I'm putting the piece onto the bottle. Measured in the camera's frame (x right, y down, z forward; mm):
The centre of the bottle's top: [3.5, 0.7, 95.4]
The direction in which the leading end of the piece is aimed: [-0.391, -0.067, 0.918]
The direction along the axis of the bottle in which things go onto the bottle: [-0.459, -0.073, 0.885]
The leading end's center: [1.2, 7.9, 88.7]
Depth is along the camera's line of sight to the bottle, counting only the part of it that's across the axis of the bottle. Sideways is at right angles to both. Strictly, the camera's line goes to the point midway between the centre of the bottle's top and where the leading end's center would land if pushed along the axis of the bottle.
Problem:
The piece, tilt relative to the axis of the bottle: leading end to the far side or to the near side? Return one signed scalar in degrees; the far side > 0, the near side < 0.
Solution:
4
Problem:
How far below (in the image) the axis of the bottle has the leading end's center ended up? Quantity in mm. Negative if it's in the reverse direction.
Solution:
8
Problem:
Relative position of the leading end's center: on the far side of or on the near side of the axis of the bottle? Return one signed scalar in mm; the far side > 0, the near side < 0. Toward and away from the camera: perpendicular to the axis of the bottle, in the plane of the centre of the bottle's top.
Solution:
-3
